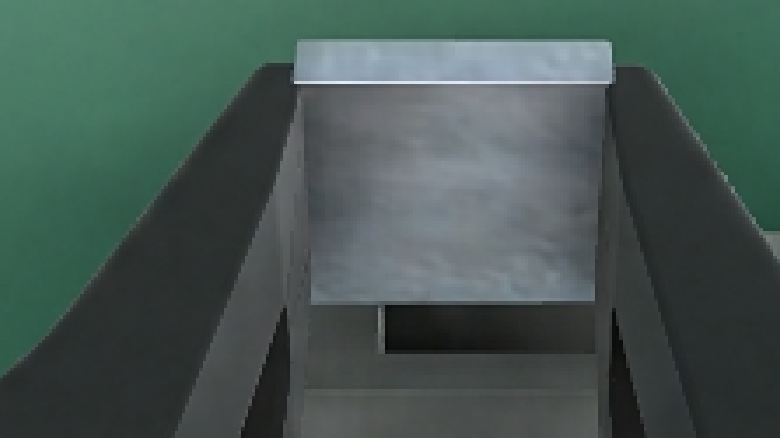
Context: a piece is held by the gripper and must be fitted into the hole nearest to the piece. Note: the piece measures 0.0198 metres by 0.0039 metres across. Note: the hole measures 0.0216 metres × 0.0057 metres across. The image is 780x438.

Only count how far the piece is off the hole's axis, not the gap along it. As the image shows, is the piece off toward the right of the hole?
No

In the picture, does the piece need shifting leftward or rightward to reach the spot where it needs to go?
It needs shifting rightward.

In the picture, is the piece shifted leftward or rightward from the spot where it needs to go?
It's shifted leftward.

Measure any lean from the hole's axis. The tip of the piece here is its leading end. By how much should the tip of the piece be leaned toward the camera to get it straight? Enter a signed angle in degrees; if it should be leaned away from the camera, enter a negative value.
2°

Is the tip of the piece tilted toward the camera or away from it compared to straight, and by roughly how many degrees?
Away from the camera, 2°

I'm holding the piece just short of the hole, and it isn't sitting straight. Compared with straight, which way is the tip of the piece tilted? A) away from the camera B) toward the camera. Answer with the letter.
A

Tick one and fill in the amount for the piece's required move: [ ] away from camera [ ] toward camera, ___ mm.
Away from camera, 2.7 mm

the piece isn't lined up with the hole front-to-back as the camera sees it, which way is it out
forward, toward the camera
